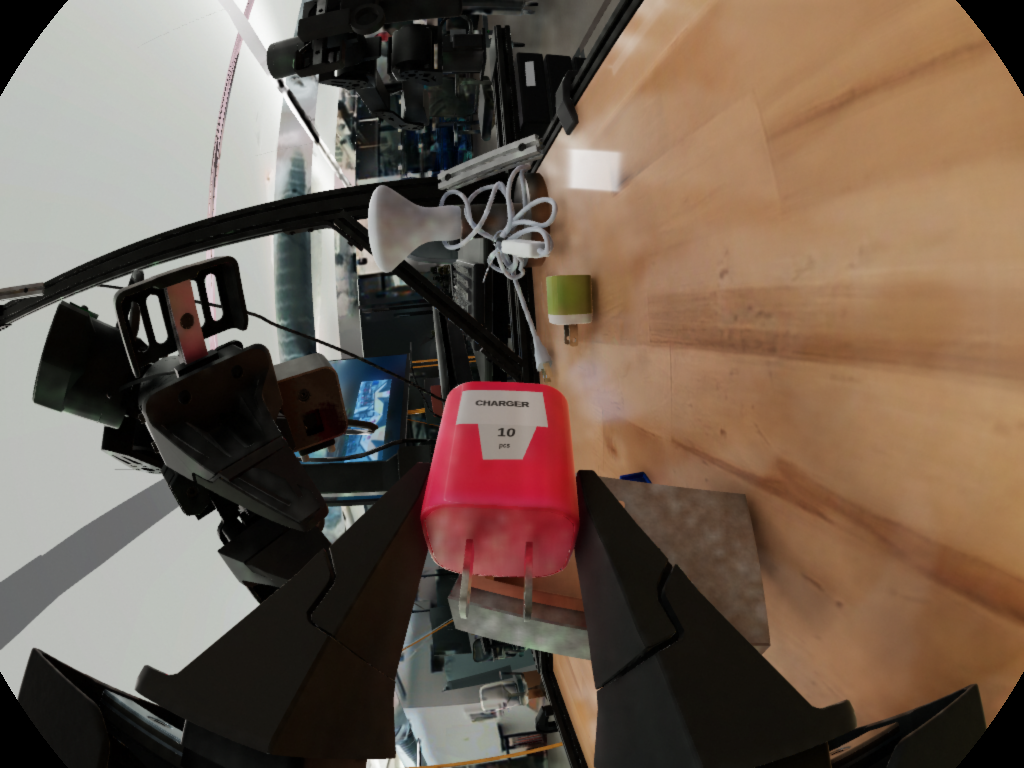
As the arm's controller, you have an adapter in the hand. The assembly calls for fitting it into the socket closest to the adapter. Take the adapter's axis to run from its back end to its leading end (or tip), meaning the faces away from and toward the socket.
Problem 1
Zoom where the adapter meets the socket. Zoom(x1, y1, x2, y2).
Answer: zoom(300, 310, 670, 680)
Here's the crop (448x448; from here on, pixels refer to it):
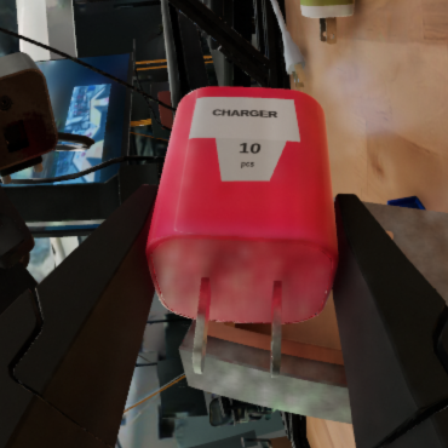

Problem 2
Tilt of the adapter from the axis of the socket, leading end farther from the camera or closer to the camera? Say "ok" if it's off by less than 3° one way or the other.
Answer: farther

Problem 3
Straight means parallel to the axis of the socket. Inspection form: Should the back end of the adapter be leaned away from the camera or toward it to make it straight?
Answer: The back end should be leaned 10° away from the camera.

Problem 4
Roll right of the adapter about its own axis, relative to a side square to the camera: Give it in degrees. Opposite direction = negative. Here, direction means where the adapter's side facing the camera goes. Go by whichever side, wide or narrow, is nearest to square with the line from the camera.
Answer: -3

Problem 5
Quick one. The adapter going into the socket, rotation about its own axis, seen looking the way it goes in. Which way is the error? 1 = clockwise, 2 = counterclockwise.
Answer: 2

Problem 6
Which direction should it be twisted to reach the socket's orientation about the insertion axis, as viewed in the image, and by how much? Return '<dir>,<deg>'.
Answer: clockwise,15

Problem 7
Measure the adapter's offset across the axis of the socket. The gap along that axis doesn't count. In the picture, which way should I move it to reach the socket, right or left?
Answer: right

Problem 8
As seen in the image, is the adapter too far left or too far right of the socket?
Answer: Too far left

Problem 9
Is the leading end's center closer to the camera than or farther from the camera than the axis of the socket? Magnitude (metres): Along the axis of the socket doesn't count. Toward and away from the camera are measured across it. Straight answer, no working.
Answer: 0.0050 m closer
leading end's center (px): [246, 250]
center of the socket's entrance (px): [308, 280]
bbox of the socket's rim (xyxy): [222, 220, 380, 353]
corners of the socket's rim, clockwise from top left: [266, 220], [380, 239], [362, 353], [222, 324]
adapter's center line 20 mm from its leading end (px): [246, 196]
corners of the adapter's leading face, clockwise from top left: [201, 185], [298, 189], [302, 325], [183, 320]
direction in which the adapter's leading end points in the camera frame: [-0.01, 0.78, 0.62]
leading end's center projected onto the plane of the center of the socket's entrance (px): [248, 294]
